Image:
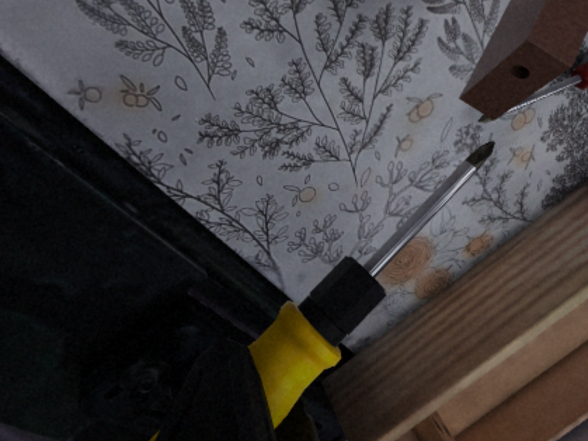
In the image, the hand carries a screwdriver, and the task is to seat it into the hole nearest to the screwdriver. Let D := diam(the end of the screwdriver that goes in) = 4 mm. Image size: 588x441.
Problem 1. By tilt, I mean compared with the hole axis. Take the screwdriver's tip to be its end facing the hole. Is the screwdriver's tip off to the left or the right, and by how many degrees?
The right, 16.9°
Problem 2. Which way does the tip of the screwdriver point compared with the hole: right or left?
Right
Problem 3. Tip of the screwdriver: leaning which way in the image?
Right
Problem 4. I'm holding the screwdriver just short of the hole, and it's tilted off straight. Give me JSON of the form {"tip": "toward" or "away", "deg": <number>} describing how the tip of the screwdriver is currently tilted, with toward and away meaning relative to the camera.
{"tip": "toward", "deg": 9.6}
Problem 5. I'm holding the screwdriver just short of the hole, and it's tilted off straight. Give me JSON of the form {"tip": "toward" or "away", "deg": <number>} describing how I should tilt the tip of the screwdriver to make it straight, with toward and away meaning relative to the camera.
{"tip": "away", "deg": 9.6}
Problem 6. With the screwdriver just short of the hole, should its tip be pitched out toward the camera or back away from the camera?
Back away from the camera
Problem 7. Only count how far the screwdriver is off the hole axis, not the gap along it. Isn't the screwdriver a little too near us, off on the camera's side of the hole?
No
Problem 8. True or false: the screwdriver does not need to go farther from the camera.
True
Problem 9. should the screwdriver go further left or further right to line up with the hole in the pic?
further left
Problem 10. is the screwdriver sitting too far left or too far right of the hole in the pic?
too far right
